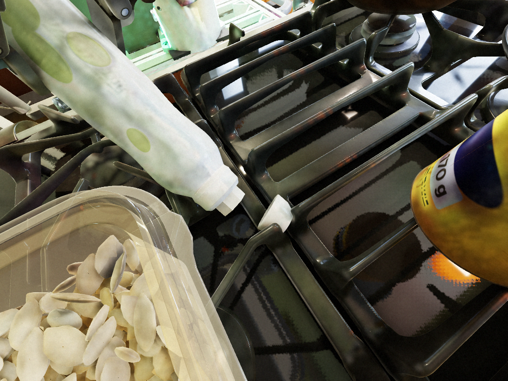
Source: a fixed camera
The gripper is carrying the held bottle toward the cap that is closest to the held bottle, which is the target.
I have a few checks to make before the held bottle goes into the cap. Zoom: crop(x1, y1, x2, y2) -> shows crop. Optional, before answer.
crop(180, 130, 330, 280)
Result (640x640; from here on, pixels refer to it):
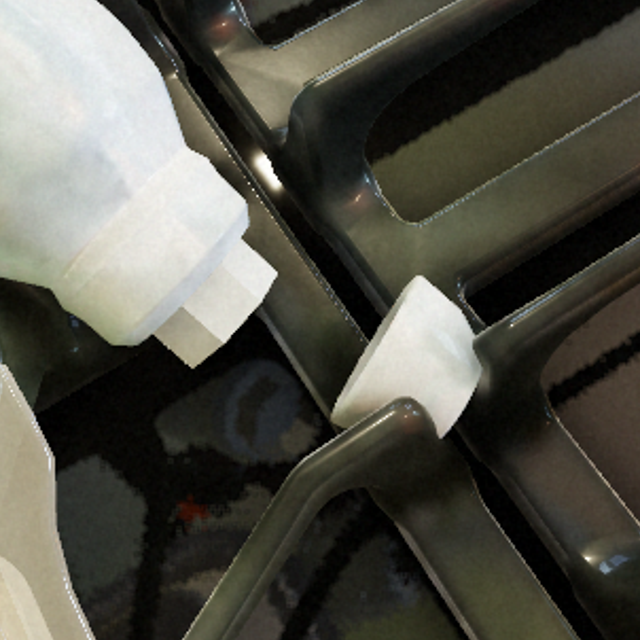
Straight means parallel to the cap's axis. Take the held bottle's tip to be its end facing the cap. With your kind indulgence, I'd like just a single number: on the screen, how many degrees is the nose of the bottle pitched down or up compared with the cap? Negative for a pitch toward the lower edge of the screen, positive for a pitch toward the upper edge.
-10.8°
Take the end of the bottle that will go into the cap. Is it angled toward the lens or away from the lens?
Away from the lens
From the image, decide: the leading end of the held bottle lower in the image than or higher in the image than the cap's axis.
lower
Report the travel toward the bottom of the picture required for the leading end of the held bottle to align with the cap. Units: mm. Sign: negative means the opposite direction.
-10
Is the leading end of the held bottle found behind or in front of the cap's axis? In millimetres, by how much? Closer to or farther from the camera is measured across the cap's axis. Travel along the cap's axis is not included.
Can't tell exactly from this view: probably between 13 mm in front and 11 mm behind. A closer look or another angle would help.
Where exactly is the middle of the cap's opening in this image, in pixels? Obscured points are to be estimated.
(372, 346)
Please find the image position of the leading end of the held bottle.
(231, 318)
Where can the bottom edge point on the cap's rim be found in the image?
(334, 410)
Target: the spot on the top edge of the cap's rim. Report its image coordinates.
(410, 283)
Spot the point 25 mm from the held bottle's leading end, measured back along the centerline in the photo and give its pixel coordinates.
(136, 232)
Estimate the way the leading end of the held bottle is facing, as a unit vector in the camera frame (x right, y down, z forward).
[0.71, 0.68, 0.19]
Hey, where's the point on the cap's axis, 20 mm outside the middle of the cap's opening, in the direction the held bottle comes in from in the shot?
(282, 290)
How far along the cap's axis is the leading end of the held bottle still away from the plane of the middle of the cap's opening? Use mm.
26 mm
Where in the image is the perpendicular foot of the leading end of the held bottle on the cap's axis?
(254, 274)
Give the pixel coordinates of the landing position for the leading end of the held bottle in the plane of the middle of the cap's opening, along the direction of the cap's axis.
(344, 388)
